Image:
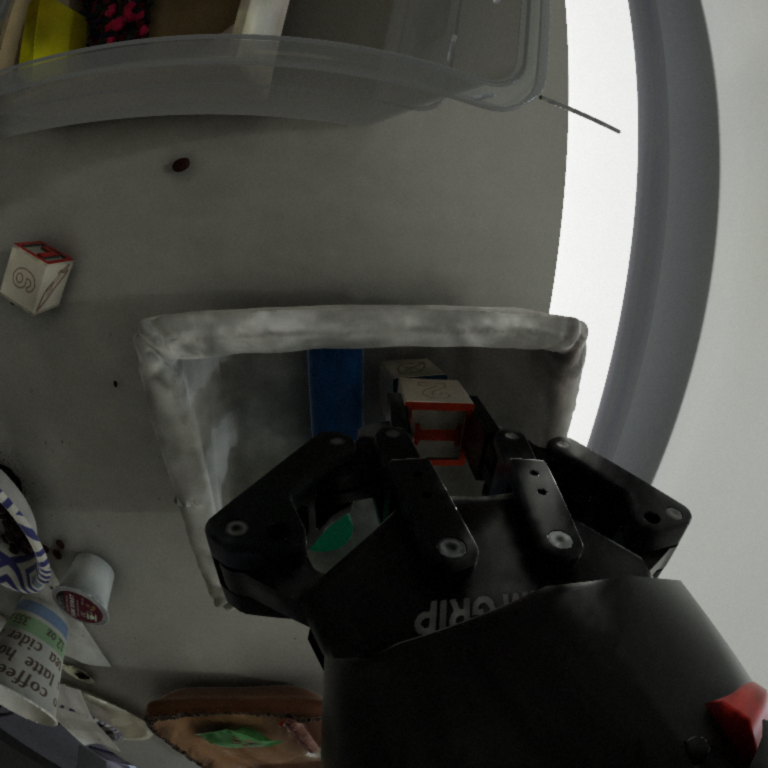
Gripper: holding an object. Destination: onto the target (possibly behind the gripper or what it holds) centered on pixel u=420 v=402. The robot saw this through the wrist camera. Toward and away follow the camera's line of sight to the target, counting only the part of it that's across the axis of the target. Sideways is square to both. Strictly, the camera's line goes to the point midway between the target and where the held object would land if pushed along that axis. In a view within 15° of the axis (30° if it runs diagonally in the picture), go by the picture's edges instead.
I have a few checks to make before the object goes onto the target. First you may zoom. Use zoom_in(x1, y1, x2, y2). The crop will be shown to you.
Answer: zoom_in(360, 320, 500, 460)
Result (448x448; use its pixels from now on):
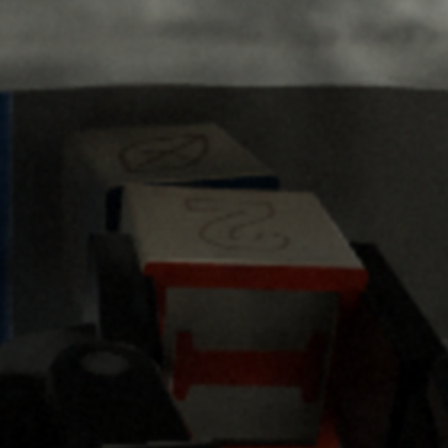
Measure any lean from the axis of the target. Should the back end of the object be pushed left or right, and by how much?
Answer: Right, 8.6°
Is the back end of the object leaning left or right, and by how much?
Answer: Left, 8.6°
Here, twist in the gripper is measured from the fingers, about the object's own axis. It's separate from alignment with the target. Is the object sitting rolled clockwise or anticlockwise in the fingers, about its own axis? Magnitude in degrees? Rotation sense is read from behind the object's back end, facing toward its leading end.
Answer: Anticlockwise, 0.3 degrees
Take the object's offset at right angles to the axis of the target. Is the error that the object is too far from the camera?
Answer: No
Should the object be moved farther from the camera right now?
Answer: Yes
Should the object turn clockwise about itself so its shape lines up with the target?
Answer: No
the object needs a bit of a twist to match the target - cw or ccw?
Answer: ccw
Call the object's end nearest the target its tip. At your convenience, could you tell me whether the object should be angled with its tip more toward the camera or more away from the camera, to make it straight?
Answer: Toward
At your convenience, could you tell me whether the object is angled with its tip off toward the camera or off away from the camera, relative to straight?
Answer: Away
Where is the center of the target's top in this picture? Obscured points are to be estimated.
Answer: (192,265)
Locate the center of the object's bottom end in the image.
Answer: (211,280)
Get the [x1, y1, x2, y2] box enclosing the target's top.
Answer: [103, 173, 282, 355]
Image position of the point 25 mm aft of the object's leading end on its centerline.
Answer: (237,356)
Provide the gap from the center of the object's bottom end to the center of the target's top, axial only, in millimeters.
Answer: 14.1 mm
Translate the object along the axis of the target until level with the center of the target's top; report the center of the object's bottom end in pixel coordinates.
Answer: (181,244)
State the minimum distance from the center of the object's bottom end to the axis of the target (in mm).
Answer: 4.4 mm
